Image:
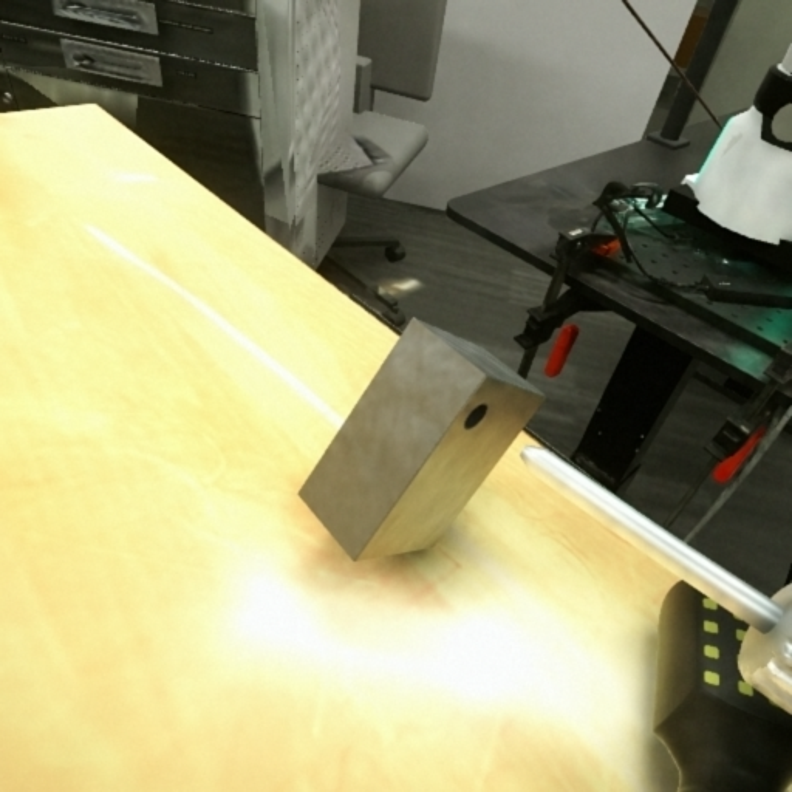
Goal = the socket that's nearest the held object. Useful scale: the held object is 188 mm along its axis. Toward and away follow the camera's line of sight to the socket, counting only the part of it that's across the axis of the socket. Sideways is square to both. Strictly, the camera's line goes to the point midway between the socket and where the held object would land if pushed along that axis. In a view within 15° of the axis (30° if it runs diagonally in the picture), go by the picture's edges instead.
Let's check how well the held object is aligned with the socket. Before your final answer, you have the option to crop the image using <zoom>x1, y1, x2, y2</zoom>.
<zoom>420, 340, 680, 600</zoom>
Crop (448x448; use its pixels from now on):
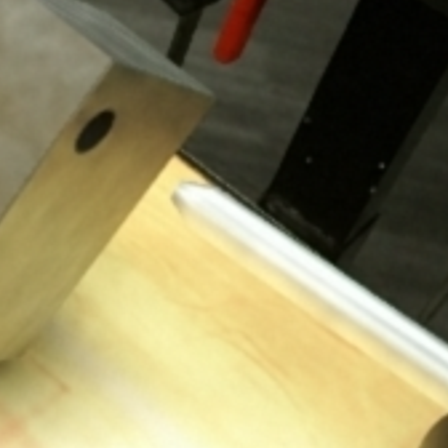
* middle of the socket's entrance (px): (95, 131)
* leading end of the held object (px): (176, 189)
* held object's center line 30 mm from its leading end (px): (383, 334)
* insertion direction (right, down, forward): [-0.64, -0.58, 0.51]
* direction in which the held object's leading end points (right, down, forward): [-0.75, -0.55, 0.36]
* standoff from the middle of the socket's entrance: 15.4 mm
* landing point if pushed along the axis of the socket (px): (93, 119)
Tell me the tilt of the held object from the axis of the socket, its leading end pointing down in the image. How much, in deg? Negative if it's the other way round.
5
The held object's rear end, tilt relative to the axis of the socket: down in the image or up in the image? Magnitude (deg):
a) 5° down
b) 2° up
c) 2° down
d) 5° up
d
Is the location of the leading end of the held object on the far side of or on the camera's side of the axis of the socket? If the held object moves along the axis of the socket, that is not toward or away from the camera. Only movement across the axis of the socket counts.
camera's side
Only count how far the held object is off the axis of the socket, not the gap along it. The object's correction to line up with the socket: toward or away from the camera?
Away
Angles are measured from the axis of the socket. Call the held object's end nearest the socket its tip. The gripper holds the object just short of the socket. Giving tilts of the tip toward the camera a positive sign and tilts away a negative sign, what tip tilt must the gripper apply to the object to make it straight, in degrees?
-10°
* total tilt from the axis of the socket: 11°
